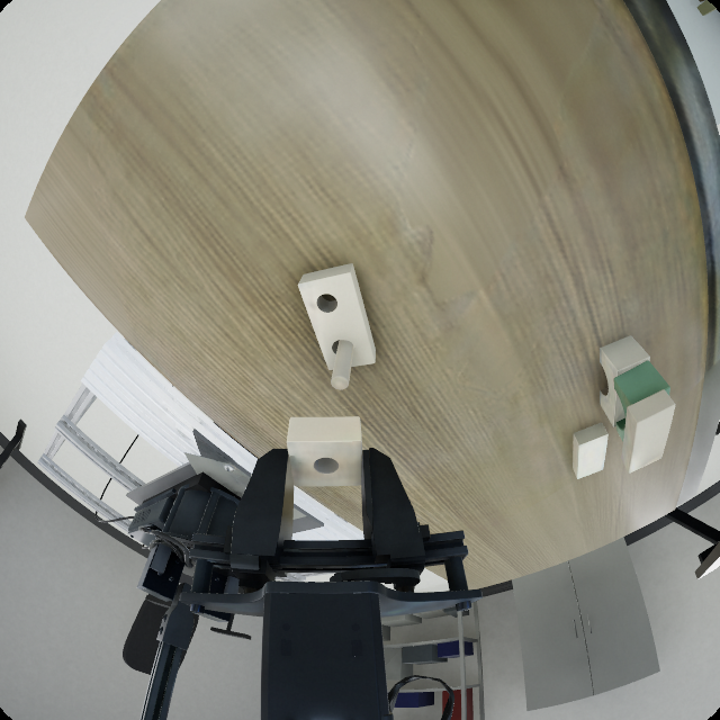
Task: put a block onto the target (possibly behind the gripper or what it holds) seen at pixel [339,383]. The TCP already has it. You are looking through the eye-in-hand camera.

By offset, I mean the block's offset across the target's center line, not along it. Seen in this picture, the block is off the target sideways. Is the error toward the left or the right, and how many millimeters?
Toward the left, 2 mm
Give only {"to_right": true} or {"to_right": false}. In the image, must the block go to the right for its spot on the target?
{"to_right": true}
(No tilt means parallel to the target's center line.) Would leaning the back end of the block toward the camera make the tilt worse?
Yes
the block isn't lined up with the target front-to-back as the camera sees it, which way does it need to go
forward, toward the camera
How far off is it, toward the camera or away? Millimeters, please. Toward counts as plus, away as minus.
-6 mm
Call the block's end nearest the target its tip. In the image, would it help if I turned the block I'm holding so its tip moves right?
Yes
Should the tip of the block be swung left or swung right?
It should be swung right.
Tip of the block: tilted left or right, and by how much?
Left by 6.1°
